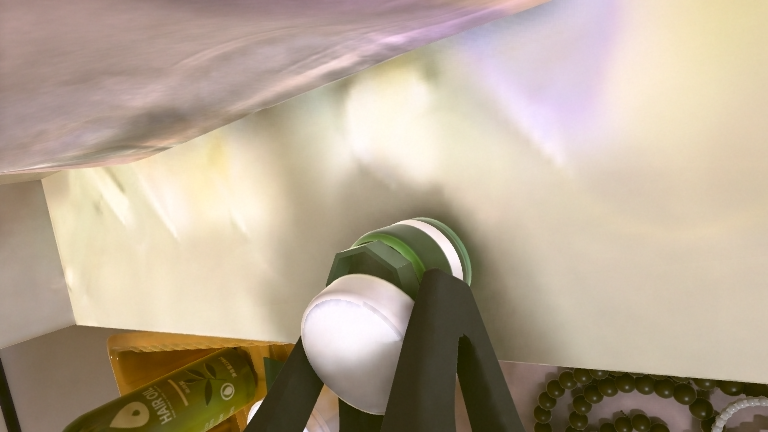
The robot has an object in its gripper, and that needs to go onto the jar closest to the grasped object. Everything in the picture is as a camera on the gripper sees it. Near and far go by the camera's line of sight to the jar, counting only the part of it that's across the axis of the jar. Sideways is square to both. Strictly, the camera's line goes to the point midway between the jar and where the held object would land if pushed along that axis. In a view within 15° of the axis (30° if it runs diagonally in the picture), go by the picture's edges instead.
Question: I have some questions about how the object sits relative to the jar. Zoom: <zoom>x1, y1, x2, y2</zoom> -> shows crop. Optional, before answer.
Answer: <zoom>250, 182, 500, 432</zoom>
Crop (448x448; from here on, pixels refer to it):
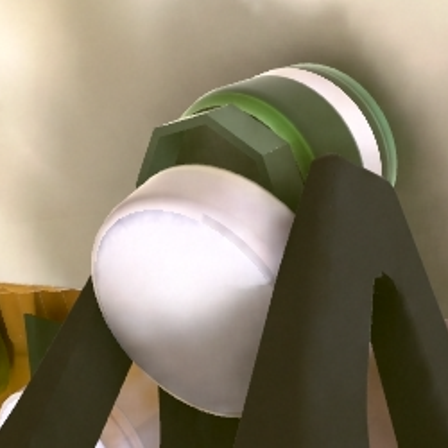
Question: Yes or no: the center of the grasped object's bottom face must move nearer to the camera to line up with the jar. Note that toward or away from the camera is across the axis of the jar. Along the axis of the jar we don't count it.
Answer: No
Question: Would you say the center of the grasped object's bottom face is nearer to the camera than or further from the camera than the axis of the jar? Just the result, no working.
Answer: Nearer
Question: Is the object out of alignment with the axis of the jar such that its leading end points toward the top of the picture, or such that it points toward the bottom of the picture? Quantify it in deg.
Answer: Up, 10 degrees
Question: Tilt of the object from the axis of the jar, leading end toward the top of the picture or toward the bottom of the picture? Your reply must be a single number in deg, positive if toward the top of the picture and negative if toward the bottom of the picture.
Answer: 10
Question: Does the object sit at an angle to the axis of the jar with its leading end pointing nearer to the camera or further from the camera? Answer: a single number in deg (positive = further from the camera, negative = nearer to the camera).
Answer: 0
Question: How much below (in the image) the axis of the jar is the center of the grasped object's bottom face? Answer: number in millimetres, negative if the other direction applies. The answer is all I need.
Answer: 9.0
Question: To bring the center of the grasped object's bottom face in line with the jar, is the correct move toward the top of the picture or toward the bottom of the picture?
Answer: Up
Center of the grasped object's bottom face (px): (227, 272)
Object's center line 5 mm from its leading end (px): (207, 293)
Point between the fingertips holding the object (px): (255, 190)
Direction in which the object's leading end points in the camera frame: [0.51, -0.34, 0.79]
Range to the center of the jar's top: 12.6 cm
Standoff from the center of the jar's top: 3.7 mm
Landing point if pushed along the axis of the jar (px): (244, 262)
